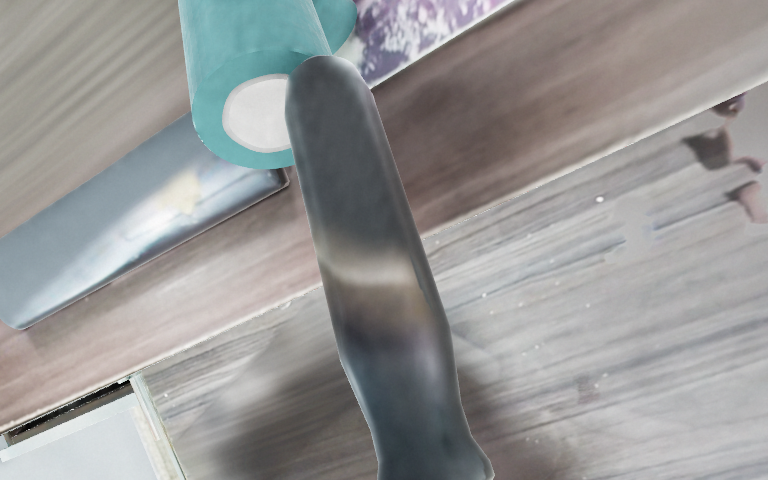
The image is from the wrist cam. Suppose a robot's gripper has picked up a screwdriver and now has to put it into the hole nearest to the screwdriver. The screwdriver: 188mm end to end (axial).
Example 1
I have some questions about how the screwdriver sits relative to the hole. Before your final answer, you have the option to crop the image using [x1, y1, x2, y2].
[130, 0, 580, 450]
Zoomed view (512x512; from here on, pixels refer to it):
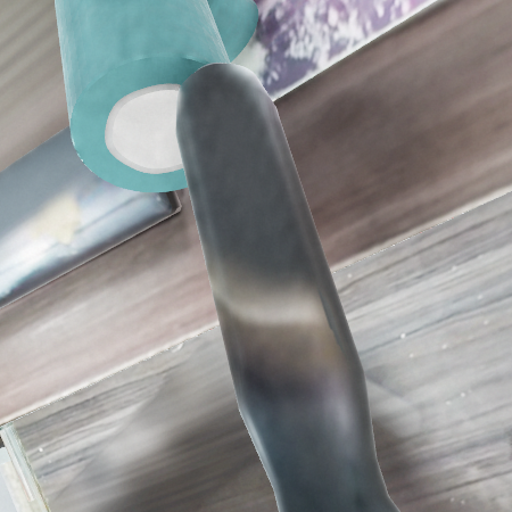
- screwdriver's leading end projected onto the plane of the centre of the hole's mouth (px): [211, 70]
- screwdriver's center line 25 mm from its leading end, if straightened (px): [244, 168]
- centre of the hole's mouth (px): [162, 131]

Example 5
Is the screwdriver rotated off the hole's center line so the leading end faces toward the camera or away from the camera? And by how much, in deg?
toward, 7.6°

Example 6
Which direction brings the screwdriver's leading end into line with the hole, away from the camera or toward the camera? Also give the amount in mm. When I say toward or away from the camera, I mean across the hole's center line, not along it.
away, 11.7 mm

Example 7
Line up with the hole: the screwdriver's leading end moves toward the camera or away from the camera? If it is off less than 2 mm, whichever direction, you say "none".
away
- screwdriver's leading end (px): [214, 78]
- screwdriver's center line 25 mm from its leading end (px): [243, 181]
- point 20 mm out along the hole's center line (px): [180, 200]
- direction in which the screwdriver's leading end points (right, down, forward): [-0.26, -0.86, 0.44]
